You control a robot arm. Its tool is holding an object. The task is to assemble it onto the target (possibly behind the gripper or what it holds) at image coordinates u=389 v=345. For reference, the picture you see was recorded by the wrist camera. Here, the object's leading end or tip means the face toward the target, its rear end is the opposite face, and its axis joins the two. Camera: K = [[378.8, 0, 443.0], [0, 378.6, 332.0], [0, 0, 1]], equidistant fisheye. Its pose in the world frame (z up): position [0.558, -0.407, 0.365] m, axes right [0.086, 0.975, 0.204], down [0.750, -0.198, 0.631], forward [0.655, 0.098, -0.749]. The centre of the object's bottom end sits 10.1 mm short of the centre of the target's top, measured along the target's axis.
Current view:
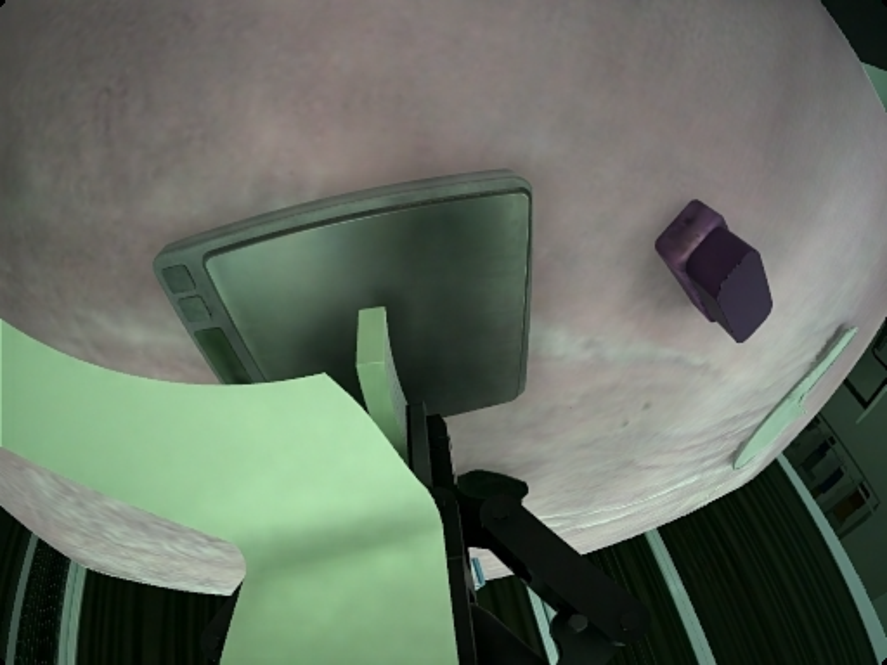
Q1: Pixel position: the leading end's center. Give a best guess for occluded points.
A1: (391, 385)

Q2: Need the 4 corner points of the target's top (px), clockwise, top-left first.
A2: (196, 256), (534, 187), (520, 402), (302, 446)

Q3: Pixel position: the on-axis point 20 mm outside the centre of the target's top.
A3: (395, 387)

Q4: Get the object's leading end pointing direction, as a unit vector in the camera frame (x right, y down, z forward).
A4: [-0.11, -0.75, 0.66]

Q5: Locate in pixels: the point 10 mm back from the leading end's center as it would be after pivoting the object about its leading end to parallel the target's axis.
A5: (394, 407)

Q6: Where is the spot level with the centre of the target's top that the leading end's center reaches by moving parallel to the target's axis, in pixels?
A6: (388, 364)

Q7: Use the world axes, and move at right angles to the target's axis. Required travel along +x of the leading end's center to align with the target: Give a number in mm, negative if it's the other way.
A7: -9.0

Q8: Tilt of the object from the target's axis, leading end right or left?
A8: right

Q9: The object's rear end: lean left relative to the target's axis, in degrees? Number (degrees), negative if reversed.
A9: +5

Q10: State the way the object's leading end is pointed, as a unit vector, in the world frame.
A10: [-0.14, 0.10, -0.98]

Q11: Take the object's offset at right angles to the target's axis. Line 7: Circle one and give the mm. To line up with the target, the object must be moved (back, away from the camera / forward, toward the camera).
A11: Forward, toward the camera, 9.2 mm

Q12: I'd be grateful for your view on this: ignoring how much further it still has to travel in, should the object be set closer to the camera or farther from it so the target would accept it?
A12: closer

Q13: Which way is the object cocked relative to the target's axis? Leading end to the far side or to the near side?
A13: near side

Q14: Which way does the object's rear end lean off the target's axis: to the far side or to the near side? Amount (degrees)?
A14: 9° to the far side

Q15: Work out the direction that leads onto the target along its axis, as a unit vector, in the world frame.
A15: [0.00, 0.00, -1.00]

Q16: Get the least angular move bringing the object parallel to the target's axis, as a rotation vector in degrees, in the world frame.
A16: [-6, -8, 0]

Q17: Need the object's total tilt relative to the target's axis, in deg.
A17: 10
